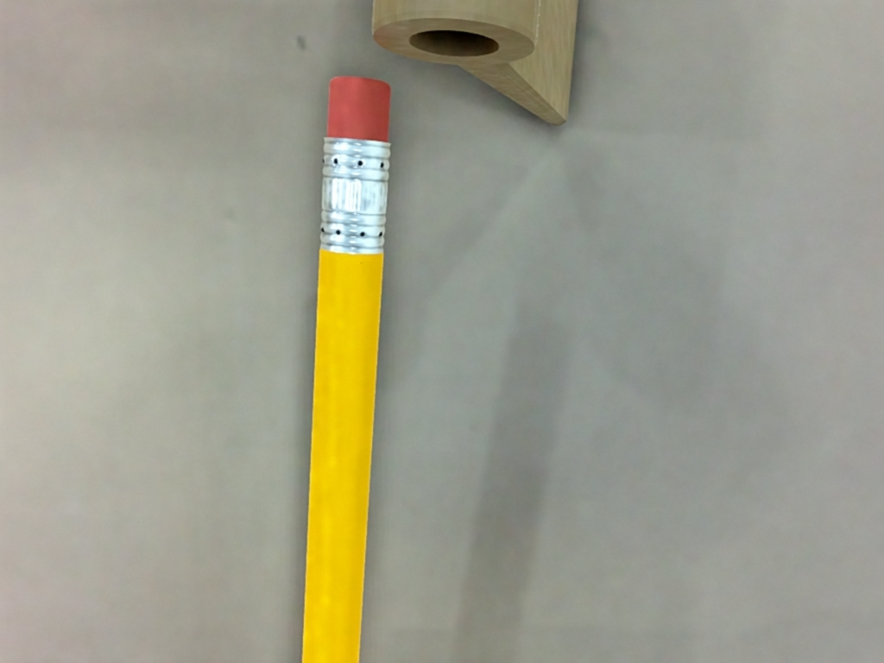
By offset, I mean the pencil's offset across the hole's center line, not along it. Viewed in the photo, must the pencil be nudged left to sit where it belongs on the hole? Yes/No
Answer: No
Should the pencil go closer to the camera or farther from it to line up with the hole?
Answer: Closer
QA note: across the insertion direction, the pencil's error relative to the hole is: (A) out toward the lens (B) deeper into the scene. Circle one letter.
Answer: B
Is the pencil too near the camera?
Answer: No
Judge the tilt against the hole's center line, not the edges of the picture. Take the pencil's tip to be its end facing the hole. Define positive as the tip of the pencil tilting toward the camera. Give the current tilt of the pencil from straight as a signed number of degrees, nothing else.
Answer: 5
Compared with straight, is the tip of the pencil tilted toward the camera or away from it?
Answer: The tip is tilted 5° toward the camera.
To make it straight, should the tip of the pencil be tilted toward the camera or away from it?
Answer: The tip should be tilted 5° away from the camera.
